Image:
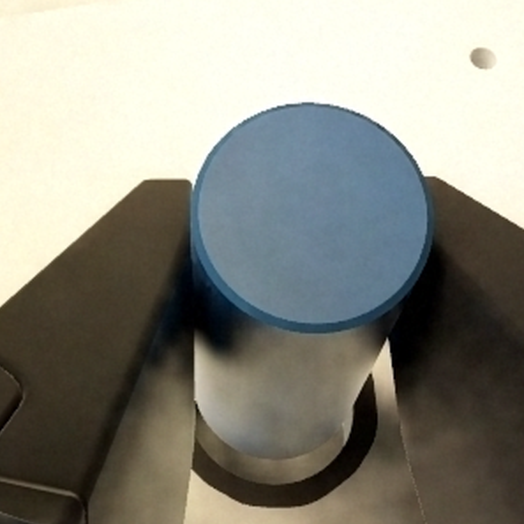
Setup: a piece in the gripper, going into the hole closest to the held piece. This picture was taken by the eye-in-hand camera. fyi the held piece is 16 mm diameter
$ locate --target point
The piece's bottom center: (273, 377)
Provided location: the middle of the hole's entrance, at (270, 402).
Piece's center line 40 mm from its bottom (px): (303, 253)
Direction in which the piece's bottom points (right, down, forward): [-0.01, 0.42, 0.91]
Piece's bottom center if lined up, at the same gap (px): (276, 376)
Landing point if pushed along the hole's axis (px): (268, 402)
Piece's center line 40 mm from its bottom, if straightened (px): (323, 163)
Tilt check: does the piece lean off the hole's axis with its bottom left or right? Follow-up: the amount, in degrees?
0 deg
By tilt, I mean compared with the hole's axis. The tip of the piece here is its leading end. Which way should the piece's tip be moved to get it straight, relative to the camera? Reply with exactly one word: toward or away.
toward
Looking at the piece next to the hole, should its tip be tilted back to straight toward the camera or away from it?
Its tip should be tilted back toward the camera.
